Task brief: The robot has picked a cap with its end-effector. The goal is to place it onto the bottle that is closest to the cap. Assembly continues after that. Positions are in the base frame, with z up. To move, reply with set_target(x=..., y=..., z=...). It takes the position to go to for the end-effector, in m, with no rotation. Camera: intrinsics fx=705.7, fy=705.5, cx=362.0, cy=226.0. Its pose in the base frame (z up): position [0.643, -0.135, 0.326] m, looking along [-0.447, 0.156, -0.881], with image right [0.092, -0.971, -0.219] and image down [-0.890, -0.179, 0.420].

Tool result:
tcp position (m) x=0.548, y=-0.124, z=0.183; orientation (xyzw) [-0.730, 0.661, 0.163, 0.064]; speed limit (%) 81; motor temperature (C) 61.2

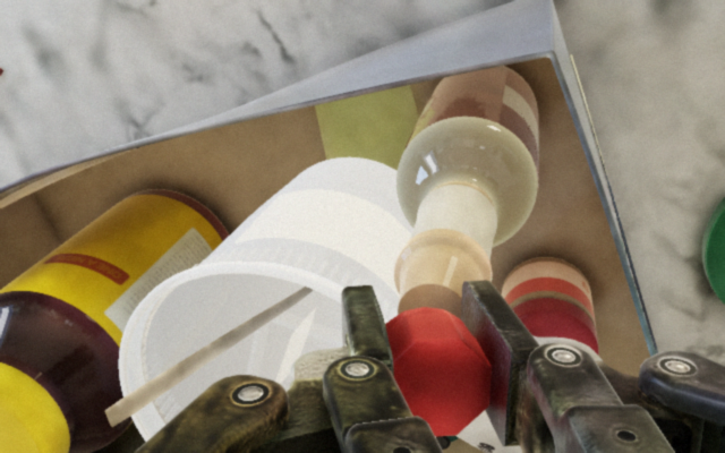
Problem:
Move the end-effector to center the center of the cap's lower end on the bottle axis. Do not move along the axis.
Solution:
set_target(x=0.549, y=-0.124, z=0.183)
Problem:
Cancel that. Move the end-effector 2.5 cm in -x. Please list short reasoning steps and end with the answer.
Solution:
Now at x=0.548, y=-0.124, z=0.183
Move by x=-0.025, y=0.000, z=0.000
x: 0.548 - 0.025 = 0.523
y: -0.124 + 0.000 = -0.124
z: 0.183 + 0.000 = 0.183
=> set_target(x=0.523, y=-0.124, z=0.183)
